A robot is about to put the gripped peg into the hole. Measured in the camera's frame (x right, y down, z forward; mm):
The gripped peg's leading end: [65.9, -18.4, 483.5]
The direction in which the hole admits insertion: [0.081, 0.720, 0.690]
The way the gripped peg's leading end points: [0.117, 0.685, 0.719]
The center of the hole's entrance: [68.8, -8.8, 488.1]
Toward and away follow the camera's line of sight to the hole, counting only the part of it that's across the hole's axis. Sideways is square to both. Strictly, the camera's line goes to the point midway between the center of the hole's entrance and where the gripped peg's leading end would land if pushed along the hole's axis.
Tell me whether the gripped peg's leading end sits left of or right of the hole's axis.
Left

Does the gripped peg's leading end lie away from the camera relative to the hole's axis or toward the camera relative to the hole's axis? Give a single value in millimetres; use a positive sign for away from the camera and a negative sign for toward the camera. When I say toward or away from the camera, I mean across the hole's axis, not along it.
3.0

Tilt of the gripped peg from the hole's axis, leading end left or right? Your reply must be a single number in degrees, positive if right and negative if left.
2

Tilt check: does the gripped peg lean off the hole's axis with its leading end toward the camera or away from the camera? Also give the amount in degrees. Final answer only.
Away, 3°
